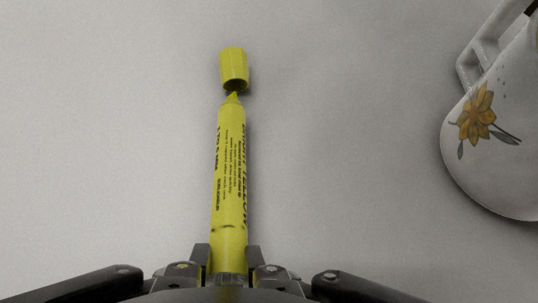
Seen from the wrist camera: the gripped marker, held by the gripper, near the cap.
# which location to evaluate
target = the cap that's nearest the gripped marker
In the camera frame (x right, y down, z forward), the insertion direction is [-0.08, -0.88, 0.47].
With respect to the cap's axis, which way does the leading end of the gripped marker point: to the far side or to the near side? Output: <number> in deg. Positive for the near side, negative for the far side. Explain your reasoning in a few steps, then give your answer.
If it were straight, the gripped marker would be seen about 58° from end-on
It's seen about 47° from end-on
Its tail end leans 58 - 47 = 11° to the near side, so its leading end points to the far side
Answer: -11
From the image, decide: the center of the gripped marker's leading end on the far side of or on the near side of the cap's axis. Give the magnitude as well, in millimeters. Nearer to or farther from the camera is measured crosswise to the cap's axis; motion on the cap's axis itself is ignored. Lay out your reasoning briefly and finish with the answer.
Leading end at (232, 92), cap at (235, 85)
Gap along the axis ≈ 4.5 mm
Pushed straight in, it lands at (232, 85)
Its miss has a component of 0.0 px to the far side
Scale that way ≈ 0.89 px/mm
Offset = 0.0 / 0.89 = 0.0 mm
Answer: 0.0 mm
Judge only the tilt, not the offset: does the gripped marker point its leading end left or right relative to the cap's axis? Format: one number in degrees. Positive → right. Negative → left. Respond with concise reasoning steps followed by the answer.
Leading end at (232, 92)
50 mm back along its center line: (231, 161)
If it were straight, that would be at (240, 169)
The difference has a component of 8.4 px left
At about 1.86 px/mm, that's 8.4 / 1.86 = 4.5 mm
Its tail end leans asin(4.5 / 50) = 5° that way, so its leading end points right
Answer: +5
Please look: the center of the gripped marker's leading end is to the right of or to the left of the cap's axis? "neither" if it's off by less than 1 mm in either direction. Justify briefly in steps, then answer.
Leading end at (232, 92), cap at (235, 85)
Gap along the axis ≈ 4.5 mm
Pushed straight in, it lands at (232, 85)
Its miss has a component of 3.3 px left
Scale that way ≈ 1.62 px/mm
Offset = 3.3 / 1.62 = 2.0 mm
Answer: Left
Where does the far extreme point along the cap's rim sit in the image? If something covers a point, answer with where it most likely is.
(236, 91)
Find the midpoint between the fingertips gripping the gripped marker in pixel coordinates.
(227, 267)
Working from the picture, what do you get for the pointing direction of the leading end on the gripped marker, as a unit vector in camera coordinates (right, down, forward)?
[0.02, -0.77, 0.64]
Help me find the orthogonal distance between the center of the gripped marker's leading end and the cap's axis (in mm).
2.0
